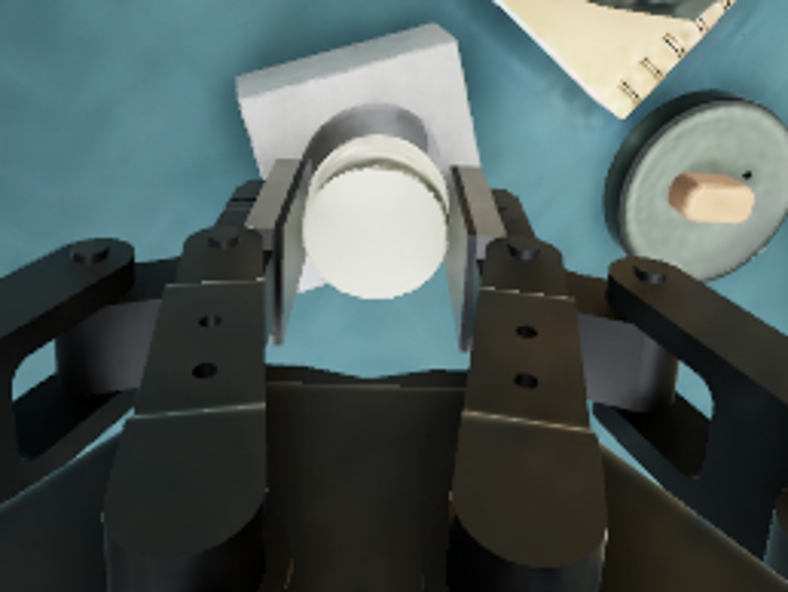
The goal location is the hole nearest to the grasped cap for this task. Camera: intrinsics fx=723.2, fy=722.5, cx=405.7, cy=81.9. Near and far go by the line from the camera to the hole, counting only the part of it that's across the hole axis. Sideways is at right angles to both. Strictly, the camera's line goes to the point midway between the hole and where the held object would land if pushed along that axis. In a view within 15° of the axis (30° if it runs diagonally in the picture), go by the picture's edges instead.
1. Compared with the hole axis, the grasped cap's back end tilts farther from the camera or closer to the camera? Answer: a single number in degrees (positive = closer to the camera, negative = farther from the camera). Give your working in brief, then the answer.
Leading end at (377,197)
10 mm back along its center line: (377,216)
If it were straight, that would be at (387,217)
The difference has a component of 5.5 px closer to the camera
At about 4.09 px/mm, that's 5.5 / 4.09 = 1.3 mm
Its back end leans asin(1.3 / 10) = 7° that way, so its leading end points farther from the camera
Answer: +7

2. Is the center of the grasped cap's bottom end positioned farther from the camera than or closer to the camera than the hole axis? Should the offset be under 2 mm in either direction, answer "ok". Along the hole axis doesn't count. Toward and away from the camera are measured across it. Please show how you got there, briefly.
Leading end at (377,197), hole at (372,170)
Gap along the axis ≈ 6.1 mm
Pushed straight in, it lands at (372,185)
Its miss has a component of 14.2 px farther from the camera
Scale that way ≈ 3.82 px/mm
Offset = 14.2 / 3.82 = 3.7 mm
Answer: farther

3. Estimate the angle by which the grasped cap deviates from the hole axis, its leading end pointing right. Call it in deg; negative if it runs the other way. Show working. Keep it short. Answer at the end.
Leading end at (377,197)
10 mm back along its center line: (377,216)
If it were straight, that would be at (387,217)
The difference has a component of 8.5 px left
At about 4.71 px/mm, that's 8.5 / 4.71 = 1.8 mm
Its back end leans asin(1.8 / 10) = 10° that way, so its leading end points right
Answer: +10

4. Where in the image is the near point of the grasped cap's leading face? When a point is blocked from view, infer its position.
(352,139)

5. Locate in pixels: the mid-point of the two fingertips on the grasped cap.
(377,216)

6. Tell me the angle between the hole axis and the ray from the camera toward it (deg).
27°

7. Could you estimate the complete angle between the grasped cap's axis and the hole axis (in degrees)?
13°
